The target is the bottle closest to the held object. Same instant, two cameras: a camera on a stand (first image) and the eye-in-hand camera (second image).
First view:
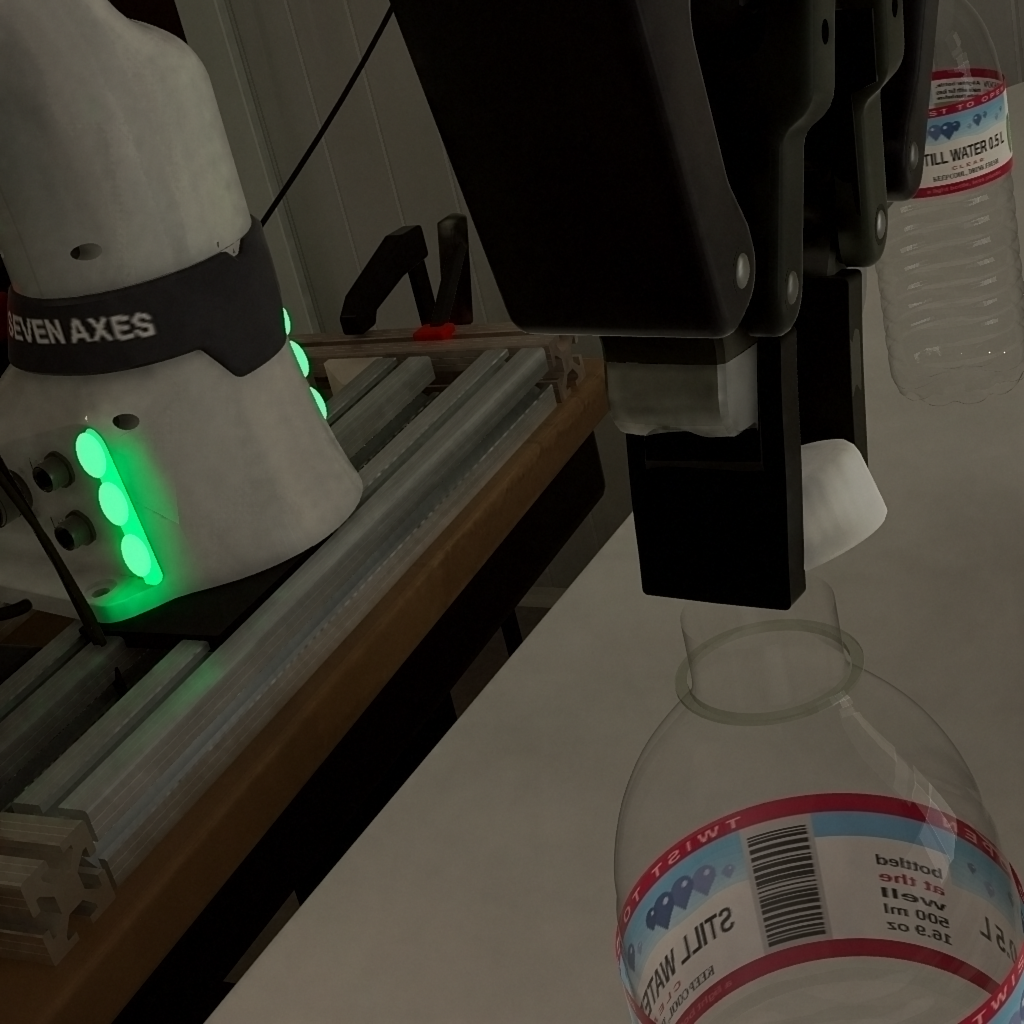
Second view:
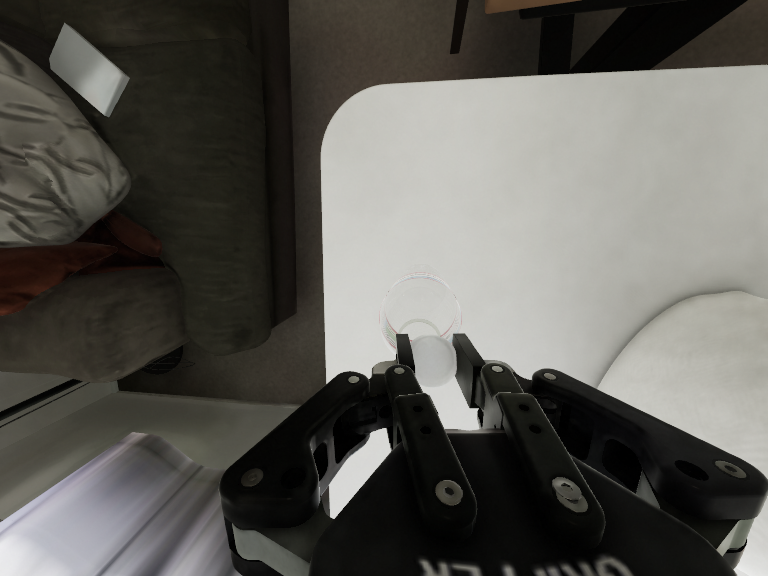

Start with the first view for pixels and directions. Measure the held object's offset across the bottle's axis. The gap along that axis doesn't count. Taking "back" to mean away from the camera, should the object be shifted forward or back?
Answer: forward
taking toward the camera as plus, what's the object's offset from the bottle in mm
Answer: -3.7 mm
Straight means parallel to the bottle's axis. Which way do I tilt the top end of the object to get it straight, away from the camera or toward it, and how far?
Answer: Toward the camera, 14.4 degrees
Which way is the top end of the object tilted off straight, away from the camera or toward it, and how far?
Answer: Away from the camera, 14.4 degrees
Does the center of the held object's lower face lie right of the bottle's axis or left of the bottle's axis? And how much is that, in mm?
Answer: right, 6.8 mm
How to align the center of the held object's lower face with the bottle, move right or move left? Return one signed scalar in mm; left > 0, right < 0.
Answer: 6.8
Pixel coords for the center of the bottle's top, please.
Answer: (756, 607)
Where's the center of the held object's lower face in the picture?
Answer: (795, 550)
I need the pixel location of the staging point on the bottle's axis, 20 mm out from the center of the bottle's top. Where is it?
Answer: (733, 483)
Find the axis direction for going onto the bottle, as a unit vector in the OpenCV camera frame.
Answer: [0.22, 0.88, 0.42]
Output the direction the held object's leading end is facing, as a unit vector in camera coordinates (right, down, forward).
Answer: [0.42, 0.90, 0.14]
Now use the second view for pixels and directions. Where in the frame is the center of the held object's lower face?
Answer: (429, 359)
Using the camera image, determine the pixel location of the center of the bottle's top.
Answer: (418, 346)
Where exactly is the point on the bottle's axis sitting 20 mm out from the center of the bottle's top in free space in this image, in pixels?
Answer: (418, 361)
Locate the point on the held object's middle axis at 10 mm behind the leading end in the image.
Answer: (432, 361)
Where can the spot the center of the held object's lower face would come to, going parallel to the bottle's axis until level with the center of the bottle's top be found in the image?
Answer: (429, 354)
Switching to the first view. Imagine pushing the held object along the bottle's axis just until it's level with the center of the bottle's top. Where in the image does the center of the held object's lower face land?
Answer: (801, 586)
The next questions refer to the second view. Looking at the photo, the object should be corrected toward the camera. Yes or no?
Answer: Yes
